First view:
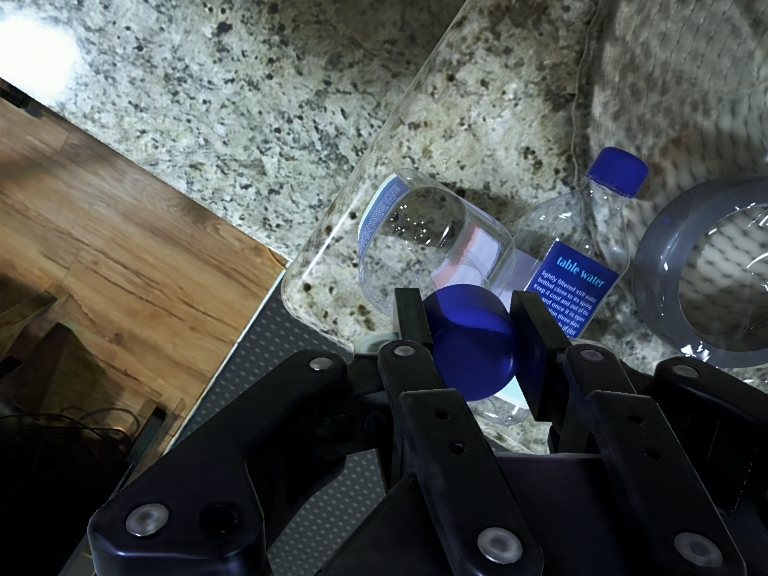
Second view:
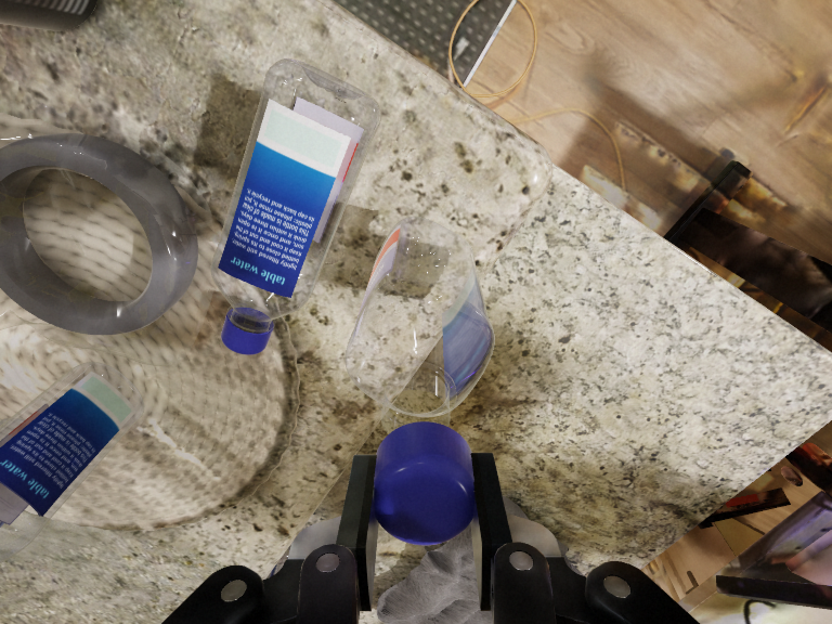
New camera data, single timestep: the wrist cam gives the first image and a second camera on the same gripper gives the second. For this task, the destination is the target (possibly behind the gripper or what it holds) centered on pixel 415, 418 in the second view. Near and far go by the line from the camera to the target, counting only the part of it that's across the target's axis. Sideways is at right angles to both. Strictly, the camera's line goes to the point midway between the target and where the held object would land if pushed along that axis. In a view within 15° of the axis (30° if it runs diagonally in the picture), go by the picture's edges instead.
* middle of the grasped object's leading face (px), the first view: (459, 329)
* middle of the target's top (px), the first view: (457, 299)
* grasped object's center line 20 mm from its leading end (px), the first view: (470, 362)
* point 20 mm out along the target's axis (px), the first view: (468, 318)
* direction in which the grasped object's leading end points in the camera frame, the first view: [-0.03, -0.40, 0.91]
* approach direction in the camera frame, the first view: [-0.05, -0.28, 0.96]
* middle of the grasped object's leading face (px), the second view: (424, 464)
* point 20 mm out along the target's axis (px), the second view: (413, 457)
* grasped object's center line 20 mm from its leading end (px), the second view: (424, 508)
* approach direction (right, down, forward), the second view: [0.03, -0.43, 0.90]
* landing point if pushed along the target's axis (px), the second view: (425, 414)
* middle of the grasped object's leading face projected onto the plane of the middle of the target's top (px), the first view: (446, 304)
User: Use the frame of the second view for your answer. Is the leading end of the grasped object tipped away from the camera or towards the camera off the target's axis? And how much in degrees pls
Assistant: away, 8°
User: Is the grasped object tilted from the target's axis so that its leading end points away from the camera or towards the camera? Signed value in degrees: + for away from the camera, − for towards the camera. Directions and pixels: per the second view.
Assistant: 8
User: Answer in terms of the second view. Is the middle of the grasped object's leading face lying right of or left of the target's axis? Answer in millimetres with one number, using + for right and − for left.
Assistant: 3.6
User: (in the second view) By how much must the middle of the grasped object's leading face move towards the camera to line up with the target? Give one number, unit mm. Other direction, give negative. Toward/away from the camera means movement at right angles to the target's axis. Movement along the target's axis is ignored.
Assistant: -2.0
